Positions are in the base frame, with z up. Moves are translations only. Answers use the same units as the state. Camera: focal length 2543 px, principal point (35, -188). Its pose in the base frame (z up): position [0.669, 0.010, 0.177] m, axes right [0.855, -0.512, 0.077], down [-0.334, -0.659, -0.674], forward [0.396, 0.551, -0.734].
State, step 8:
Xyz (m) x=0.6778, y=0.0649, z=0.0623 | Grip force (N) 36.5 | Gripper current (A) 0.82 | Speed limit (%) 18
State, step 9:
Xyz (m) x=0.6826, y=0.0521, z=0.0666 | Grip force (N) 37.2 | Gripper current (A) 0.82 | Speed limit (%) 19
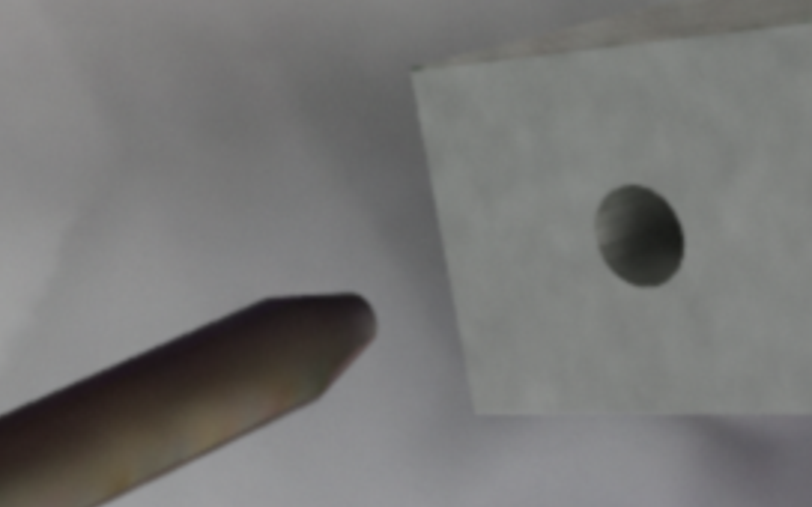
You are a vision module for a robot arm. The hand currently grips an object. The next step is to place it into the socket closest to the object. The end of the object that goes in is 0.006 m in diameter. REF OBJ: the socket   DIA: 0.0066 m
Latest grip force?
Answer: 37.2 N
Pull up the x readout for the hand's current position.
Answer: 0.6826 m
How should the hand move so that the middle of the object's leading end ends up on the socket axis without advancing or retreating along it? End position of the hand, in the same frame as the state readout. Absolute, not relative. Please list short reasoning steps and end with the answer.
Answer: Now at x=0.6826, y=0.0521, z=0.0666
Move by x=-0.0016, y=0.0007, z=-0.0034
x: 0.6826 - 0.0016 = 0.6810
y: 0.0521 + 0.0007 = 0.0528
z: 0.0666 - 0.0034 = 0.0632
Answer: x=0.6810, y=0.0528, z=0.0632
